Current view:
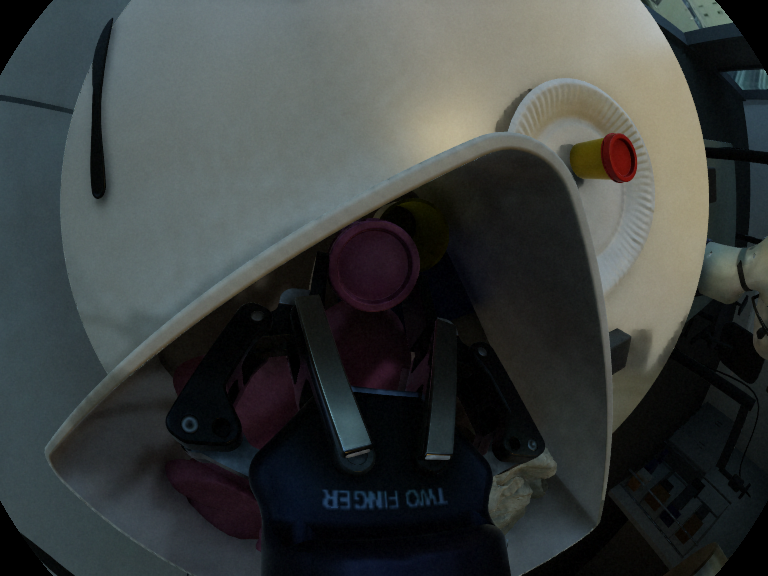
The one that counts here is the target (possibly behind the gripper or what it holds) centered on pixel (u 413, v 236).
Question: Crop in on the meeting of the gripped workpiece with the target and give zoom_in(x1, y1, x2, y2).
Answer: zoom_in(200, 170, 490, 460)
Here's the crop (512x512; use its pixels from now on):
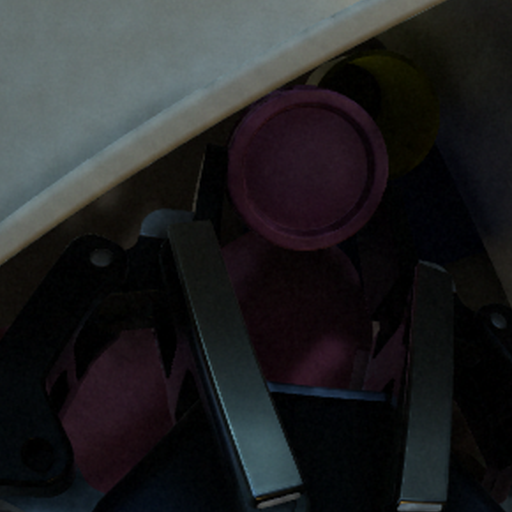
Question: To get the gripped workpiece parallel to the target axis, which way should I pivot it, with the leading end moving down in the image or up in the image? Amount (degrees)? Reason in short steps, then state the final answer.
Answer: Leading end at (303, 167)
10 mm back along its center line: (311, 171)
If it were straight, that would be at (308, 174)
The difference has a component of 3.1 px up in the image
At about 3.45 px/mm, that's 3.1 / 3.45 = 0.9 mm
Its rear end leans asin(0.9 / 10) = 5° that way, so its leading end points down in the image
=> Up, 5°
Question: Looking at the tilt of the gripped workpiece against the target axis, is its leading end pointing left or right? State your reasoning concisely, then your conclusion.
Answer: Leading end at (303, 167)
10 mm back along its center line: (311, 171)
If it were straight, that would be at (308, 174)
The difference has a component of 3.0 px right
At about 3.53 px/mm, that's 3.0 / 3.53 = 0.8 mm
Its rear end leans asin(0.8 / 10) = 5° that way, so its leading end points left
=> Left
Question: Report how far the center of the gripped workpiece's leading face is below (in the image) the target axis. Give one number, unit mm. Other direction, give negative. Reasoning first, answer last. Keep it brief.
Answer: Leading end at (303, 167), target at (376, 117)
Gap along the axis ≈ 14.9 mm
Pushed straight on, it lands at (298, 156)
Its miss has a component of 37.5 px down in the image
Scale that way ≈ 3.0 px/mm
Offset = 37.5 / 3.0 = 12.5 mm
=> 12.5
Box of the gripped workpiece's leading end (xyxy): [221, 85, 381, 246]
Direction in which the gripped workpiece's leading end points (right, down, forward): [-0.24, -0.21, 0.95]
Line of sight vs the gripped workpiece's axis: 14°
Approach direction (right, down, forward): [-0.16, -0.30, 0.94]
